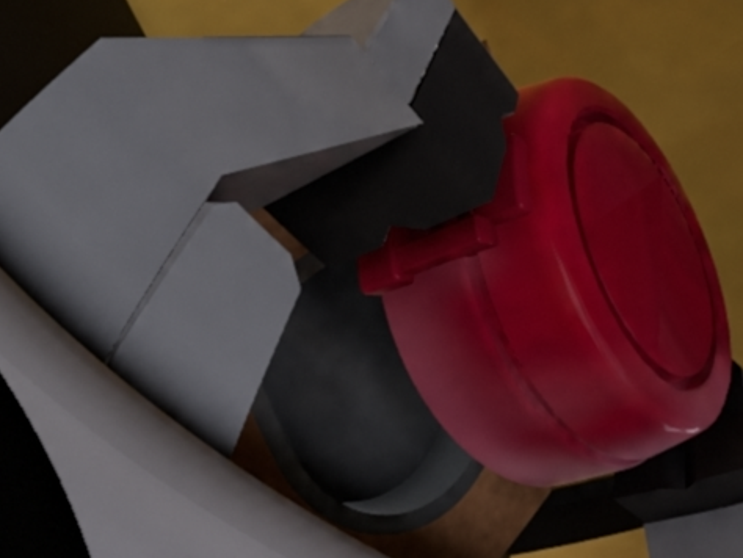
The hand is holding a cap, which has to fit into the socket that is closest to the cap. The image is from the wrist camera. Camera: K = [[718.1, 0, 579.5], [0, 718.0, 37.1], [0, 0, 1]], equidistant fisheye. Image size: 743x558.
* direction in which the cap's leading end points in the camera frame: [-0.84, 0.45, 0.32]

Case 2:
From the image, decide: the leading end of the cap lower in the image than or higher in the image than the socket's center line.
higher

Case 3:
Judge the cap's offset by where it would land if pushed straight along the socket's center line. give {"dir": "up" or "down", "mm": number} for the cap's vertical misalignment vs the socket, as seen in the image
{"dir": "up", "mm": 11.4}

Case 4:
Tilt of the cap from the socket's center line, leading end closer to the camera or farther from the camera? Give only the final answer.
closer

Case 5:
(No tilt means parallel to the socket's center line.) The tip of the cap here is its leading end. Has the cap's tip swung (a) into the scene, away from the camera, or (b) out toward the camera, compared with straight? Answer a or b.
b

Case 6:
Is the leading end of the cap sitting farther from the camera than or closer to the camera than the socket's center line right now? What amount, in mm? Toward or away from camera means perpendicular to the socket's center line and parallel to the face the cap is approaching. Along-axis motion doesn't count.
closer, 14.3 mm

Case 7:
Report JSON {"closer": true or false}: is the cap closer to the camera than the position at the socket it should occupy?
{"closer": true}
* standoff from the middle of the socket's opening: 37.5 mm
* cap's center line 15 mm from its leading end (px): [621, 252]
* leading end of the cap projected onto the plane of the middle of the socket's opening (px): [317, 303]

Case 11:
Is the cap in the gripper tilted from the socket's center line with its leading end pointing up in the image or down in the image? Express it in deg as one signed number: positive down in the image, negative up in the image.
14
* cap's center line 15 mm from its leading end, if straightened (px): [618, 285]
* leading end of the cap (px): [506, 295]
